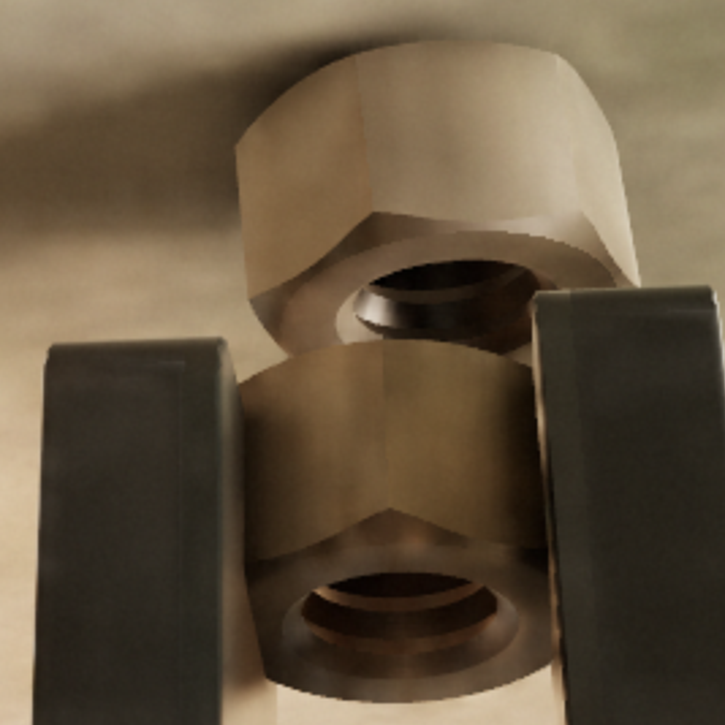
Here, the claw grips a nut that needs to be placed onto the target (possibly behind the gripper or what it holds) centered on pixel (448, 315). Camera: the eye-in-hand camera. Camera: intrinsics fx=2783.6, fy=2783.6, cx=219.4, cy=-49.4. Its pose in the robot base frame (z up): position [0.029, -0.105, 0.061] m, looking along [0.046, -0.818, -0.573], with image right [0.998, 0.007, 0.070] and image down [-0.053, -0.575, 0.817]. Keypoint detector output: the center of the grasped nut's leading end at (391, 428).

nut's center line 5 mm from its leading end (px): (396, 539)
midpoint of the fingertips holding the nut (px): (390, 444)
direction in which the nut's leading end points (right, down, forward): [0.00, -0.77, 0.64]
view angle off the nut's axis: 60°
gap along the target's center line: 3.1 mm
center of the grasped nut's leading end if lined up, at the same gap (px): (457, 385)
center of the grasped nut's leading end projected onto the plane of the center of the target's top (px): (383, 359)
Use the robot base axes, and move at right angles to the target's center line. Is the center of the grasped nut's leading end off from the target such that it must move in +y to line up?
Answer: yes
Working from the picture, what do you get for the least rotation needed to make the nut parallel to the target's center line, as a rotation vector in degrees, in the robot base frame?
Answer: [5, 4, 0]
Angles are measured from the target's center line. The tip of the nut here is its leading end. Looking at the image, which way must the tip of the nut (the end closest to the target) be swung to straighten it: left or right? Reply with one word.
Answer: left
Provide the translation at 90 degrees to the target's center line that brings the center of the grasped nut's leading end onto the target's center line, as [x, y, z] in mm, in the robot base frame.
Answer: [2.4, 3.6, 0.0]
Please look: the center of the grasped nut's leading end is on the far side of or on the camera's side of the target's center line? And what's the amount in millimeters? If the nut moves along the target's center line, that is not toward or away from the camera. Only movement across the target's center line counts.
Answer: far side, 3.3 mm
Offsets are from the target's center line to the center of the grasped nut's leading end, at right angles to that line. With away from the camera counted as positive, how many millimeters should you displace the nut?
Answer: -3.3 mm
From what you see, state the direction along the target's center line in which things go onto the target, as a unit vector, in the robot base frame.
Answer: [0.00, 0.00, -1.00]
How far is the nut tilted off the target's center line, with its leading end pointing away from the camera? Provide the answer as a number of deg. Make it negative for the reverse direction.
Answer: 5
